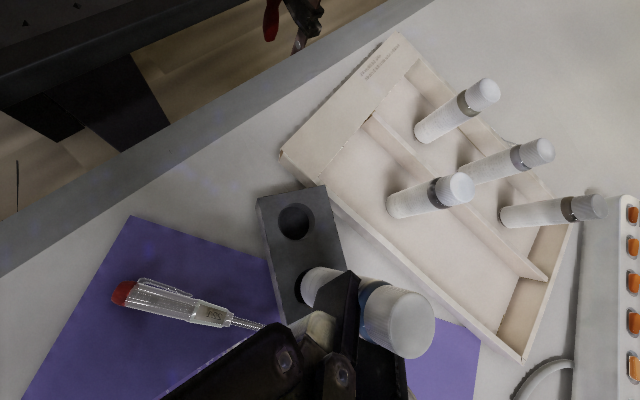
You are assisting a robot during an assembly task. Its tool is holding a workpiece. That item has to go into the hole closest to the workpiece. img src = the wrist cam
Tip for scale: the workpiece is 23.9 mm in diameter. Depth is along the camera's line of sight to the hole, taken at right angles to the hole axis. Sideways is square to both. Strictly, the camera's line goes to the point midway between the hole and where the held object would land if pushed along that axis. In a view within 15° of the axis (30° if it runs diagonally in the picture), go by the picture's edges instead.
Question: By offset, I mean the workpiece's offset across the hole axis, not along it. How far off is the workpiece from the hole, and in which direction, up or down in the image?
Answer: 2.0 mm up

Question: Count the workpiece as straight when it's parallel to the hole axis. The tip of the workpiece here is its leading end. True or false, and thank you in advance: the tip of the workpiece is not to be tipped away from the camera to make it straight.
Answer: False

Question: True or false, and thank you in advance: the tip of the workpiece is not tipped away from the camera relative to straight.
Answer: True

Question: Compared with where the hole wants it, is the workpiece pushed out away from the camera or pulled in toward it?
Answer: Pulled in

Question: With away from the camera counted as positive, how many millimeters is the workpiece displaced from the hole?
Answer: -2.2 mm
